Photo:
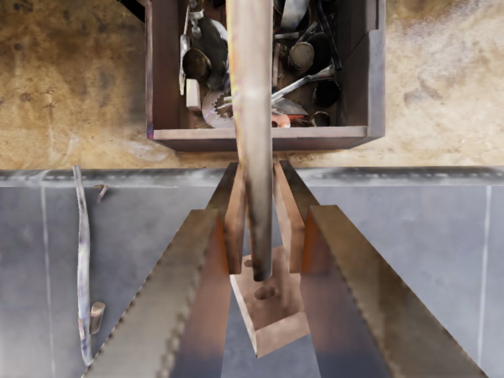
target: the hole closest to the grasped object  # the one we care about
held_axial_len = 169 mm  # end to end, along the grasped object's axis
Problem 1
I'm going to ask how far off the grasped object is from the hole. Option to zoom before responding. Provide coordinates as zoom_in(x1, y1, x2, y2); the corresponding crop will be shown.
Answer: zoom_in(190, 230, 290, 330)
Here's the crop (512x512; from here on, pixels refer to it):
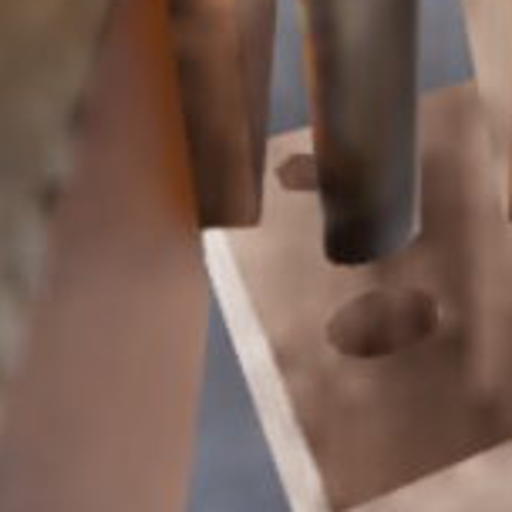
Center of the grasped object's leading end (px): [372, 248]
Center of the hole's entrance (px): [383, 320]
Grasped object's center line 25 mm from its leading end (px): [365, 62]
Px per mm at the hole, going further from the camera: 7.6
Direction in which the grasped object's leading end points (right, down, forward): [0.05, 0.92, 0.39]
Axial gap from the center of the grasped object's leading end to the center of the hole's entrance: 10.2 mm
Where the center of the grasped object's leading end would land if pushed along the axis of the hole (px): [375, 320]
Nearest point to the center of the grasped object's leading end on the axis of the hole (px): [380, 248]
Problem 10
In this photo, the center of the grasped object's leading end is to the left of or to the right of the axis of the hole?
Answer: Left
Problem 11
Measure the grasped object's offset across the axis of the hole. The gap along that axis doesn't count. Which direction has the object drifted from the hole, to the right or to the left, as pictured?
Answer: It has drifted to the left.
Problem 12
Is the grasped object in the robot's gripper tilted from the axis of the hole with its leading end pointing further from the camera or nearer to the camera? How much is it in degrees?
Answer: Further, 4°
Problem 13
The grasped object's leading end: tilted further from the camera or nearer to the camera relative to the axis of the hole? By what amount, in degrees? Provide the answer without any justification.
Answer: Further, 4°
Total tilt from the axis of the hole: 4°
